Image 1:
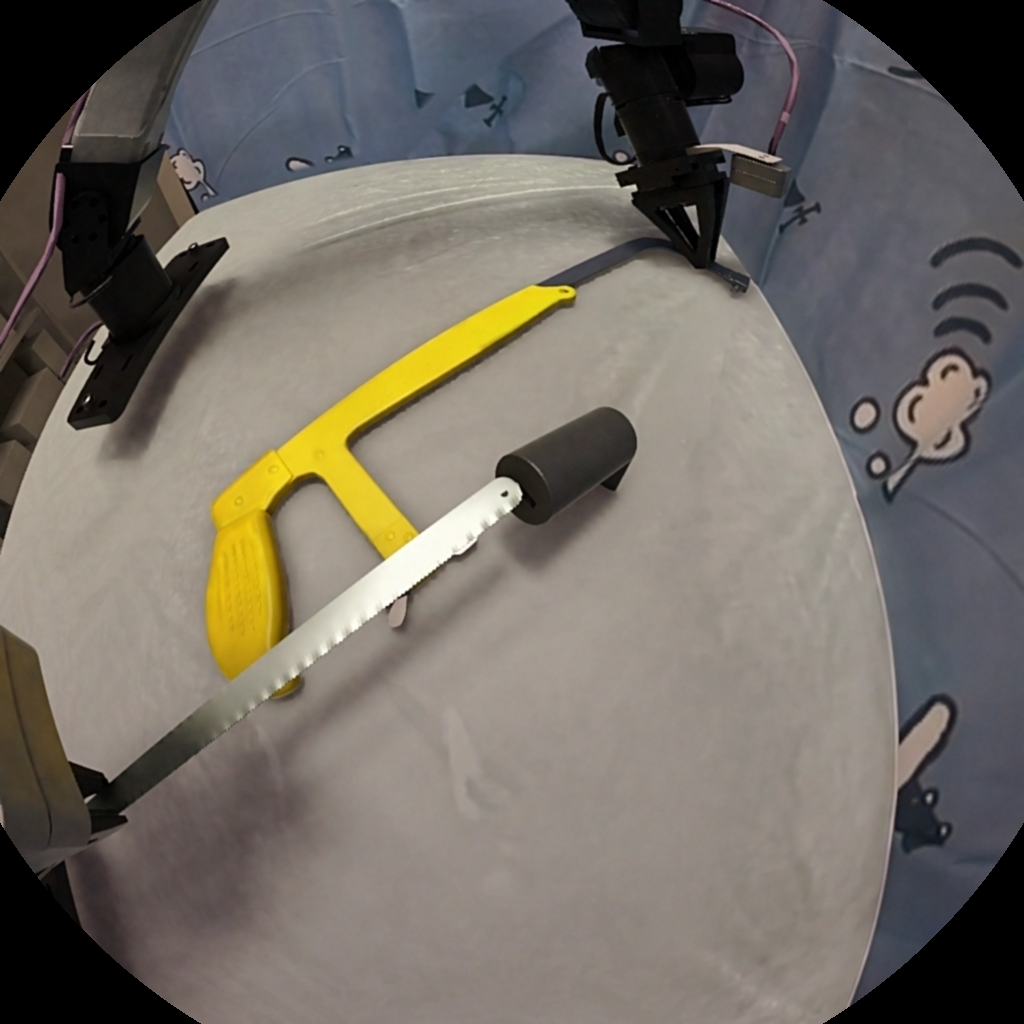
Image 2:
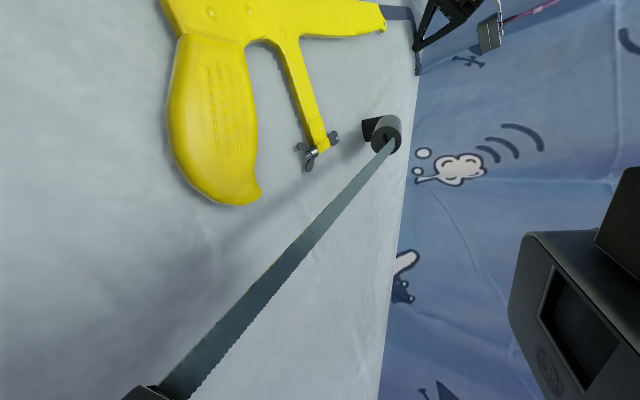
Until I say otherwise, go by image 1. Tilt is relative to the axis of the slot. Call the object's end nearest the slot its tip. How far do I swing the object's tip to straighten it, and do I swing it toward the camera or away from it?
14°, away from the camera

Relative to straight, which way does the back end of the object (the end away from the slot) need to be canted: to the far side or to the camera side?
Camera side

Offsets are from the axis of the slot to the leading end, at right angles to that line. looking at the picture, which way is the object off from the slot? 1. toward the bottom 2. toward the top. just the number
2

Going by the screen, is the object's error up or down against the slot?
The error is up on the screen.

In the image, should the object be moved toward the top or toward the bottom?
Bottom

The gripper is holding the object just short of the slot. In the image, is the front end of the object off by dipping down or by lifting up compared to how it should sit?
up

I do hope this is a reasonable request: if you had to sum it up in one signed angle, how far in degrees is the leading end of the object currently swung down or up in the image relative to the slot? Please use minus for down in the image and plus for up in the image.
+5°

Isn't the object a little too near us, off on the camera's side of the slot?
Yes

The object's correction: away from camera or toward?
Away from the camera.

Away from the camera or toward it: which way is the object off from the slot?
toward
